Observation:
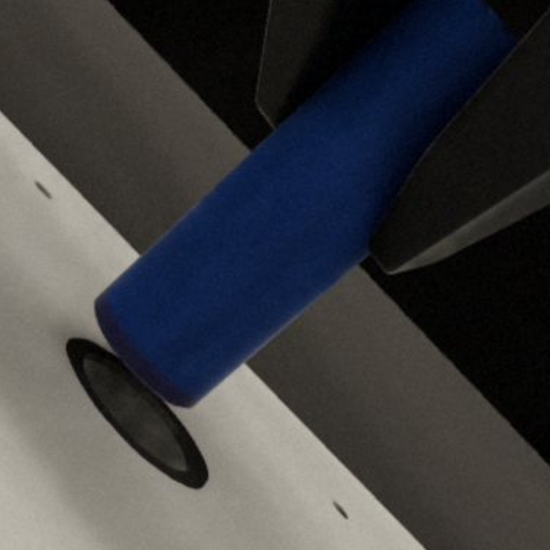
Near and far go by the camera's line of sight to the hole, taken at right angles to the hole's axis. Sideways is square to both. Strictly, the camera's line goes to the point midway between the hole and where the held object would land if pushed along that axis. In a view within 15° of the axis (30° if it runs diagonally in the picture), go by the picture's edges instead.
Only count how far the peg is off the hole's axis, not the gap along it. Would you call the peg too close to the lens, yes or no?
No

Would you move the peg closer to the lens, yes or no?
Yes

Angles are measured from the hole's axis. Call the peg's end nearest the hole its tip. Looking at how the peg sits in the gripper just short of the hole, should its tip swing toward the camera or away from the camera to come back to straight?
Its tip should swing 2° toward the camera.

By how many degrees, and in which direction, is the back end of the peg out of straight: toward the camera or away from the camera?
2°, toward the camera

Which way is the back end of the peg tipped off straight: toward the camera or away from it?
The back end is tipped toward the camera.

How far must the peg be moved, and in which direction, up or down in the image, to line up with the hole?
4 mm down

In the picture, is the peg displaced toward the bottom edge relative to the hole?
No
